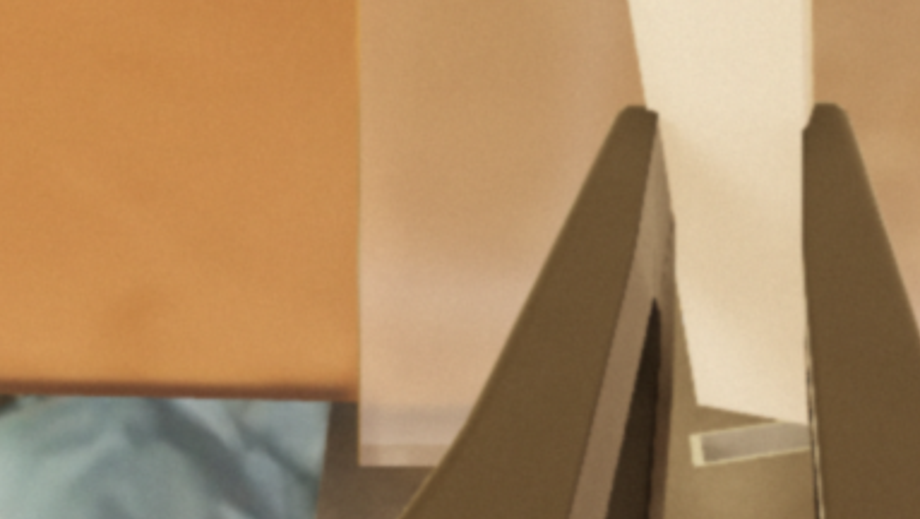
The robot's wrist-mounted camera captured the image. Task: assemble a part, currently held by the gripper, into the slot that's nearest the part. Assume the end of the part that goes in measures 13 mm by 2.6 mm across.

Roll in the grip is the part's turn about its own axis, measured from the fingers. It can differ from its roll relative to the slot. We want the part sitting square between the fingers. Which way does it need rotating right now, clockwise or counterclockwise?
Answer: It needs rotating counterclockwise, by 11.3°.

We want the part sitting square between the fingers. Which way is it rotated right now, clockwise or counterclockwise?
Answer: Right now it's rotated clockwise, by 11.3°.

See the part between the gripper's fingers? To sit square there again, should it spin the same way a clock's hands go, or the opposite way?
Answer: It should spin the opposite way to a clock's hands, by 11.3°.

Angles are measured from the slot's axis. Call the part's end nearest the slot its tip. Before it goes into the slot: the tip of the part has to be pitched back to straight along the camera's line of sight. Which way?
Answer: Toward the lens

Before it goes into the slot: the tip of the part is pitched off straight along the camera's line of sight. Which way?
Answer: Away from the lens

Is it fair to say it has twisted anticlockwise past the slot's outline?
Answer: No

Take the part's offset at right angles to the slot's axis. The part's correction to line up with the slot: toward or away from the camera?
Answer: Toward
